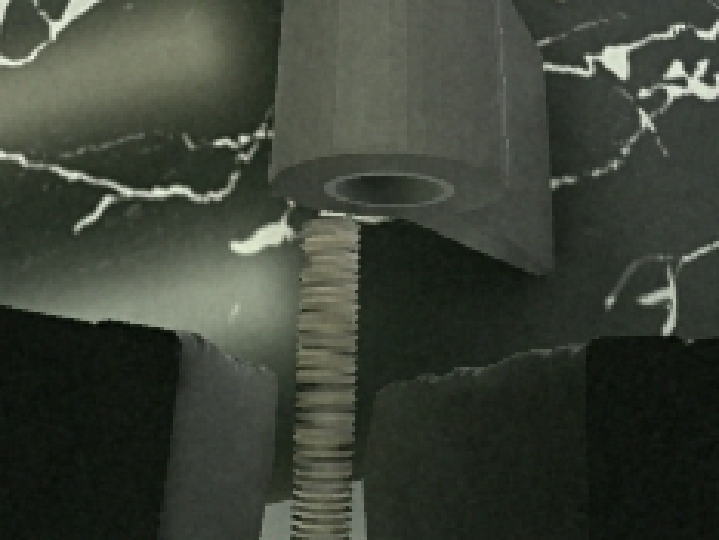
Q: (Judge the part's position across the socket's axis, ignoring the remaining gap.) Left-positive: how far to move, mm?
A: -5.9 mm
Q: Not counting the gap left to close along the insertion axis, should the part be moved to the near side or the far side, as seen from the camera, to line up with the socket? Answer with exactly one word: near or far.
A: far
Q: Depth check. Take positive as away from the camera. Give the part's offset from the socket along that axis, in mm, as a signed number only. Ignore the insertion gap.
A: -2.4
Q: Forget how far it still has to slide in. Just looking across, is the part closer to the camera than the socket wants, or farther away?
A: closer
